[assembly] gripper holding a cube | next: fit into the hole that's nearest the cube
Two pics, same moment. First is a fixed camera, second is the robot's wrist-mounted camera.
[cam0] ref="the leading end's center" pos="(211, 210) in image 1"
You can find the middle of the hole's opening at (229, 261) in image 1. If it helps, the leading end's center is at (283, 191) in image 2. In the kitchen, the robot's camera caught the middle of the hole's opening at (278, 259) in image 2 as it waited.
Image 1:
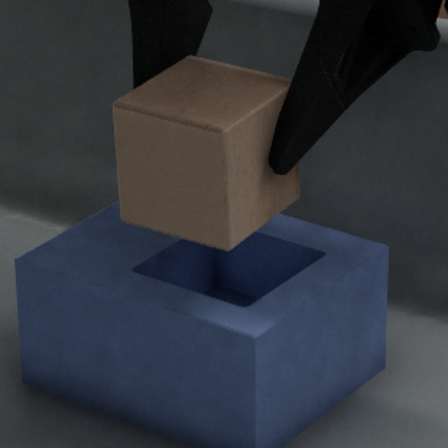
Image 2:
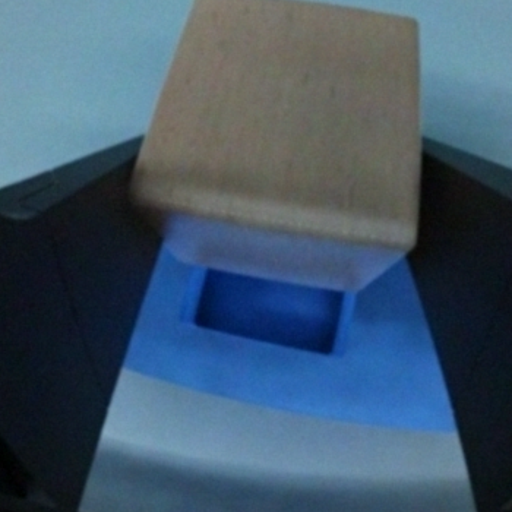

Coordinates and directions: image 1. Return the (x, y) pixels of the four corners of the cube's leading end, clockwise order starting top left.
(119, 223), (195, 170), (302, 198), (229, 253)
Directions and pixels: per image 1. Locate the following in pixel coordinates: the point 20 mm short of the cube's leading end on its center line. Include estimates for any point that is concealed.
(208, 158)
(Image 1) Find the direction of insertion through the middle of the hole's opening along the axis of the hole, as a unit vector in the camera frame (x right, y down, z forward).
[-0.02, 0.88, 0.47]
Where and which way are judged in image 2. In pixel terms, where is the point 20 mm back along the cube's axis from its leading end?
(286, 157)
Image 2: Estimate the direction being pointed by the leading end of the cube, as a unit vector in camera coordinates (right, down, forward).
[0.05, 0.44, 0.90]
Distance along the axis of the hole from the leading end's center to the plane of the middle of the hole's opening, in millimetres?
25.7 mm
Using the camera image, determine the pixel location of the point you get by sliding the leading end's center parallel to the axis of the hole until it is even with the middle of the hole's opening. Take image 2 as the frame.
(281, 217)
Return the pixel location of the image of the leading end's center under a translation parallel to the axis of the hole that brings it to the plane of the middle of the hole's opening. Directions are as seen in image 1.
(212, 277)
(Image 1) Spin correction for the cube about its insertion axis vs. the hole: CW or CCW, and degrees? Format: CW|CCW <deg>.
CW 2
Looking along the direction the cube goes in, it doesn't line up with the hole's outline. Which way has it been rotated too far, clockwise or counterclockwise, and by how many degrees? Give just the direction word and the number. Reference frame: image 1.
counterclockwise 2
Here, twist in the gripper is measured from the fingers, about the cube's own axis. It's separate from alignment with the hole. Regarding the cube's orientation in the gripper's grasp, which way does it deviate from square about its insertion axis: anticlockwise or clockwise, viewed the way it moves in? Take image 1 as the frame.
Clockwise
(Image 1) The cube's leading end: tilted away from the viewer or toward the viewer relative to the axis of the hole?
away
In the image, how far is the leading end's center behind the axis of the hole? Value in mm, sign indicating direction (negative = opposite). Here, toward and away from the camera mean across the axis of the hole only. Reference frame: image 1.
-11.8
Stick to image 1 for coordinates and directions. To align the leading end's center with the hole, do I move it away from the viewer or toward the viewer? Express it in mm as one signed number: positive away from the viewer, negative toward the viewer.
11.8
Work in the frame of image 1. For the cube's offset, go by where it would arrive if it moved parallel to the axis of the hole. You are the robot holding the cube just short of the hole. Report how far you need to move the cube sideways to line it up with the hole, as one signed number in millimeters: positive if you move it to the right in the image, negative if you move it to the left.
+6.1 mm
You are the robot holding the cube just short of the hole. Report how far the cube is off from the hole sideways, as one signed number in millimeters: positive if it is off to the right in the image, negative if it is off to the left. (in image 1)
-6.1 mm
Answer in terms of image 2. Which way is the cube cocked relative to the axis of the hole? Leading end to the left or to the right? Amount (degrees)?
1° left
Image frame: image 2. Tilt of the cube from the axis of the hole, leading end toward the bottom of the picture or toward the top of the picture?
down
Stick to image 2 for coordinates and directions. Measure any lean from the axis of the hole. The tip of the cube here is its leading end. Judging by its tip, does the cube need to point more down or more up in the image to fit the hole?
up
